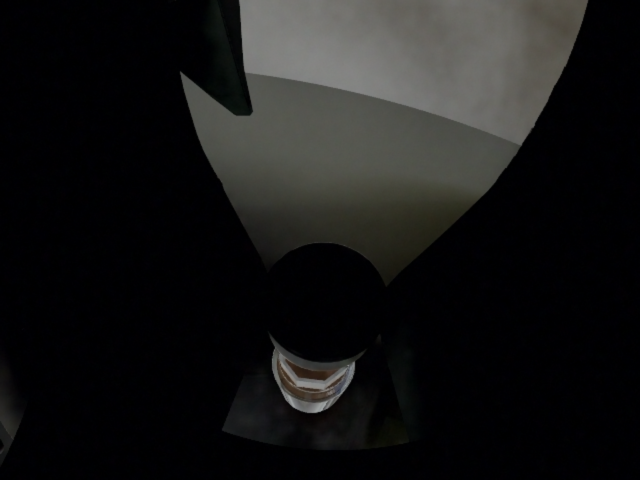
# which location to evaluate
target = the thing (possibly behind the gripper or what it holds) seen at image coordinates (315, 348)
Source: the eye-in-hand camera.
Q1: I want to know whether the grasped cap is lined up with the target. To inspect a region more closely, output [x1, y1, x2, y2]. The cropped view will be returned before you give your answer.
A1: [240, 240, 450, 450]
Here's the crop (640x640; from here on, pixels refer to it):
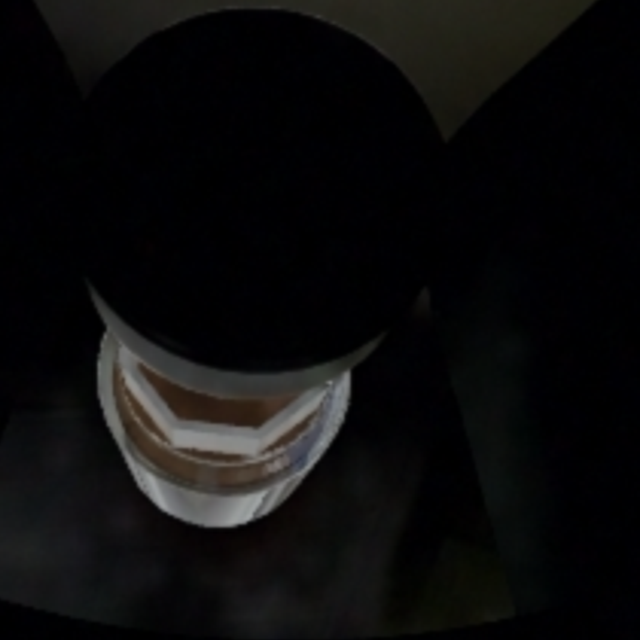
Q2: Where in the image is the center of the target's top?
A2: (230, 331)
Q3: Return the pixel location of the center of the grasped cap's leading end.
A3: (249, 233)
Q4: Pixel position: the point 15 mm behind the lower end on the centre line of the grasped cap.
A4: (257, 188)
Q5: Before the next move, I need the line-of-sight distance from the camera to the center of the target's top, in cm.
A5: 13.9 cm
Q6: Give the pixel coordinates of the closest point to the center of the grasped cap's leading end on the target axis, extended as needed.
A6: (241, 250)
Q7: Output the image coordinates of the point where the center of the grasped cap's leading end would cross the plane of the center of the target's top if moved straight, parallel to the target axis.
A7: (236, 318)
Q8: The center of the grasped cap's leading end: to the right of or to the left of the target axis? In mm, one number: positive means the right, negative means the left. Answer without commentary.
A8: 1
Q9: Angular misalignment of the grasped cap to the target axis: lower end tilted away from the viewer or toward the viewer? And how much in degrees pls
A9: Away, 5 deg
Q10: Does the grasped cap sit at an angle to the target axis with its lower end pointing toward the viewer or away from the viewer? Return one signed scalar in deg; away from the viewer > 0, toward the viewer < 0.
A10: 5
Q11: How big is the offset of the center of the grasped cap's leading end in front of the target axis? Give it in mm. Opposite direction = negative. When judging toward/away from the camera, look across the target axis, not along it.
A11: -2
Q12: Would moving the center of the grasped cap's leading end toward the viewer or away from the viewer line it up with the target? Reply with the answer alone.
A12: Toward
